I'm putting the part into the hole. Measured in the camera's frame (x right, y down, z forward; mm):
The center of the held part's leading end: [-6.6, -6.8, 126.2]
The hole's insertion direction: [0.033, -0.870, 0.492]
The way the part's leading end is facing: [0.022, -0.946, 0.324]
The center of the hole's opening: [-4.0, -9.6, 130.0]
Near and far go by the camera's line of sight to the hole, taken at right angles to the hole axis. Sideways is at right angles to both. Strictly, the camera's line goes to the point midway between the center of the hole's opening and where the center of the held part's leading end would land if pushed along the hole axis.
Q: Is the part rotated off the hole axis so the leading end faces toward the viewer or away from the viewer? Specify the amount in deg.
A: toward, 10.5°
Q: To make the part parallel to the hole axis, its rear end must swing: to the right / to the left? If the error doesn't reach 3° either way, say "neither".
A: neither
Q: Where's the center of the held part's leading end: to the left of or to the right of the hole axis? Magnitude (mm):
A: left, 2.6 mm
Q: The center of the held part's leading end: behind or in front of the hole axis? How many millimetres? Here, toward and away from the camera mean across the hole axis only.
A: in front, 1.7 mm
